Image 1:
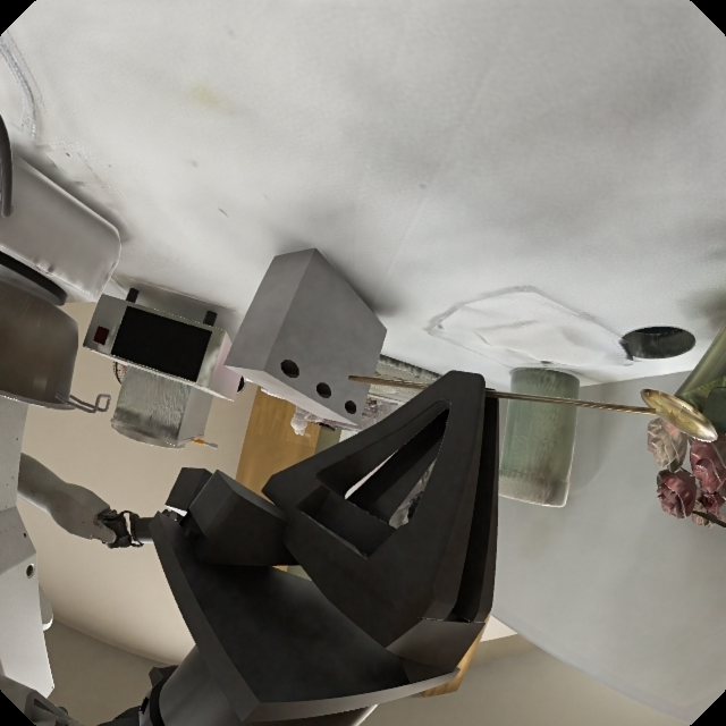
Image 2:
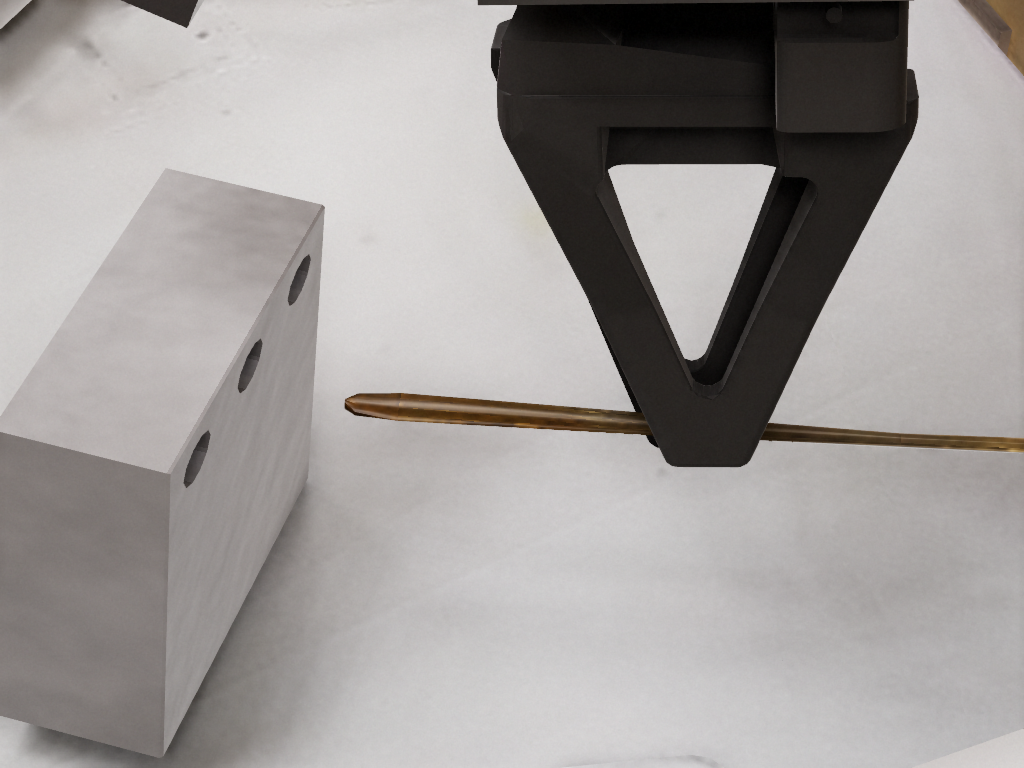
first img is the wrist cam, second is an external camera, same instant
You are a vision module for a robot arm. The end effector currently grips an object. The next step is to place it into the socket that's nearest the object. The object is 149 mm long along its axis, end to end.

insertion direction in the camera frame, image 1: [-0.83, -0.07, 0.55]
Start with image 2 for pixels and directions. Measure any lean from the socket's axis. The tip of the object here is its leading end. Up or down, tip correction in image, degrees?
Up 10°
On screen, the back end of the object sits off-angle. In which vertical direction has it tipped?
Up
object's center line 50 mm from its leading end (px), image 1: x=439, y=388
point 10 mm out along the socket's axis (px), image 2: x=304, y=379
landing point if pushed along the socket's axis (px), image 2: x=256, y=382
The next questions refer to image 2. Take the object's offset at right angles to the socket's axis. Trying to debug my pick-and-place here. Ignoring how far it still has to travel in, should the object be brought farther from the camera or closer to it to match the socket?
Closer
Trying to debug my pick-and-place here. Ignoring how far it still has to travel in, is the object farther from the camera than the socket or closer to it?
Farther
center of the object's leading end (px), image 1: x=349, y=378
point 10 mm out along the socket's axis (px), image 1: x=339, y=392
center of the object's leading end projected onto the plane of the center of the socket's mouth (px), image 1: x=323, y=374
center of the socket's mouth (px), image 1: x=324, y=390
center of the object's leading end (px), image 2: x=344, y=403
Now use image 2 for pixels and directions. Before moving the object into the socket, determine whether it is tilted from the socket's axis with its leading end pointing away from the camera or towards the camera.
towards
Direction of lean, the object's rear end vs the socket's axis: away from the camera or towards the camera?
away
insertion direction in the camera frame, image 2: [-0.96, -0.23, 0.15]
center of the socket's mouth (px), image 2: x=250, y=366
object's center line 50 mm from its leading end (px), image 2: x=626, y=421
